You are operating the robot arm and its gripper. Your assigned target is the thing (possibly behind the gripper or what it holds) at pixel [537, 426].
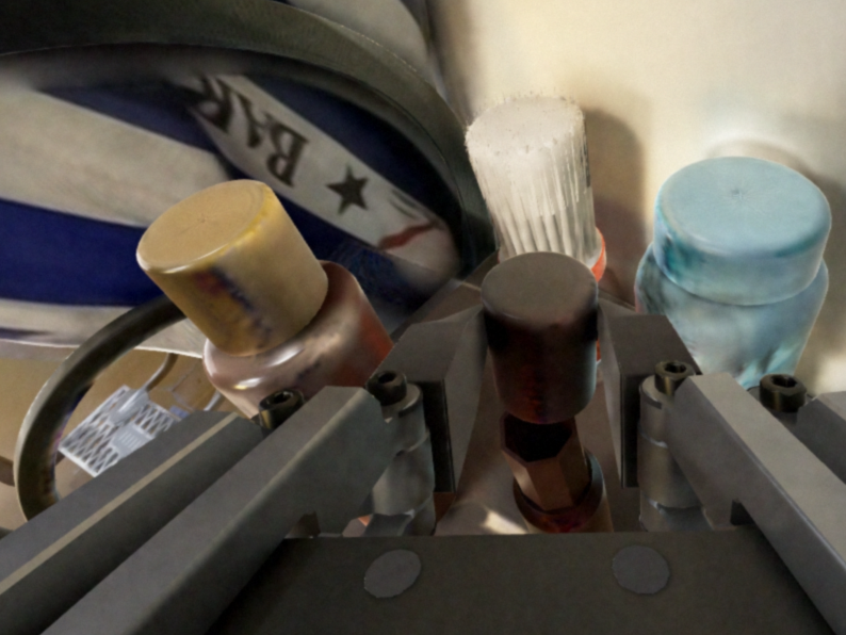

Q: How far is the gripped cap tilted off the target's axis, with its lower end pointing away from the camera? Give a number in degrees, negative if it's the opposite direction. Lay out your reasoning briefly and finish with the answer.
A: Lower end at (545, 381)
30 mm back along its center line: (538, 303)
If it were straight, that would be at (525, 317)
The difference has a component of 10.5 px away from the camera
At about 3.04 px/mm, that's 10.5 / 3.04 = 3.5 mm
Its top leans asin(3.5 / 30) = 7° that way, so its lower end points towards the camera
=> -7
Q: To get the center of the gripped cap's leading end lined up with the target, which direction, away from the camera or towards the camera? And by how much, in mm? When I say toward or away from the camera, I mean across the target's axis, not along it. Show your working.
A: Lower end at (545, 381), target at (537, 426)
Gap along the axis ≈ 10.0 mm
Pushed straight on, it lands at (550, 398)
Its miss has a component of 21.1 px away from the camera
Scale that way ≈ 3.08 px/mm
Offset = 21.1 / 3.08 = 6.9 mm
=> 6.9 mm towards
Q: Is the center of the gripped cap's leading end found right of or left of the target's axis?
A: Right
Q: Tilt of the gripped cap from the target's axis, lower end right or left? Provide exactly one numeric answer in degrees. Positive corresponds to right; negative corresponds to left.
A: -8
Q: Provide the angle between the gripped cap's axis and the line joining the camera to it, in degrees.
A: 40
